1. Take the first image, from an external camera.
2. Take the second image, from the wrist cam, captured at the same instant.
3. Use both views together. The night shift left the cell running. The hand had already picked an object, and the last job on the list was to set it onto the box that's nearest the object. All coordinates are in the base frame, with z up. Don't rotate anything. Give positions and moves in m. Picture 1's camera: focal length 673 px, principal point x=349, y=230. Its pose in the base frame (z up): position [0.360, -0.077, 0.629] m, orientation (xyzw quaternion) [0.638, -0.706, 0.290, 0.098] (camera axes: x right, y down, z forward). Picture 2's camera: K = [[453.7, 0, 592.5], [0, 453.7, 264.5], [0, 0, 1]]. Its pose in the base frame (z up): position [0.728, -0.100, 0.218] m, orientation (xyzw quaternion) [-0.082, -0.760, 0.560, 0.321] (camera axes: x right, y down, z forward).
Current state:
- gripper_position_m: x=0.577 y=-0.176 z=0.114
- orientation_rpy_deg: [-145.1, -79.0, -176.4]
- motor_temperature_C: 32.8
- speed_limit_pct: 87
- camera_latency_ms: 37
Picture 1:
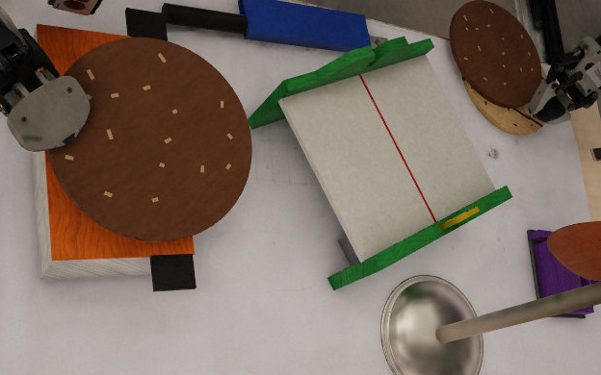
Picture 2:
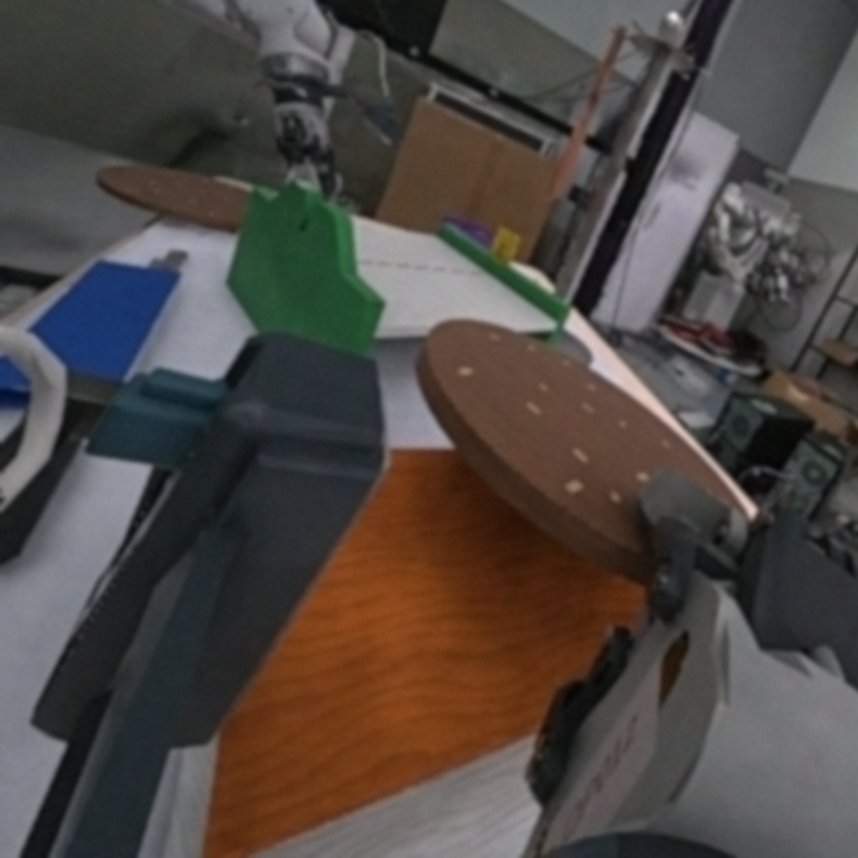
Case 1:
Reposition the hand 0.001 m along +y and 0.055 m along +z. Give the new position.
x=0.577 y=-0.175 z=0.169
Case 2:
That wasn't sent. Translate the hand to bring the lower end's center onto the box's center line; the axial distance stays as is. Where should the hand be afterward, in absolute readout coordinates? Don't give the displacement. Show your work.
Now at x=0.577 y=-0.176 z=0.114
Move by x=0.015 y=0.022 z=0.000
x: 0.577 + 0.015 = 0.592
y: -0.176 + 0.022 = -0.154
z: 0.114 + 0.000 = 0.114
Answer: x=0.592 y=-0.154 z=0.114
